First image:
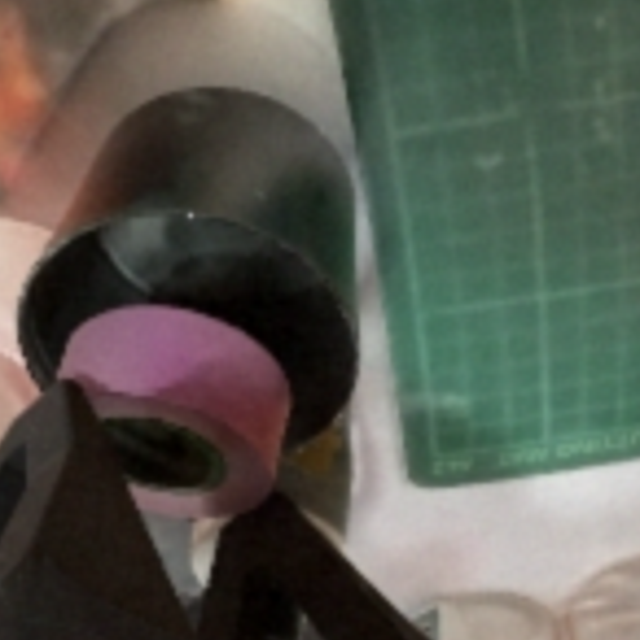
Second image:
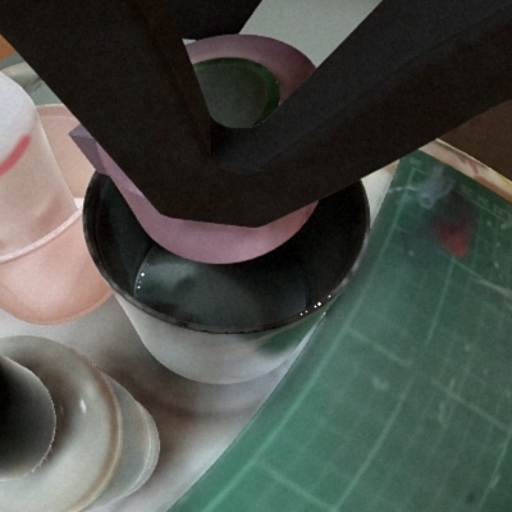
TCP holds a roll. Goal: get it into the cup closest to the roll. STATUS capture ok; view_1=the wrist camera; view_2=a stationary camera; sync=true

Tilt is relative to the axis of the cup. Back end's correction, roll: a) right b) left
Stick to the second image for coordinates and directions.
a
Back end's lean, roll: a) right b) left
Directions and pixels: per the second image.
b
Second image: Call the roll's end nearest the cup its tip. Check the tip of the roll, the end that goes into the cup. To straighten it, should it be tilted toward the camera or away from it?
Toward the camera
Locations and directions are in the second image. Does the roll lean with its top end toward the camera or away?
toward
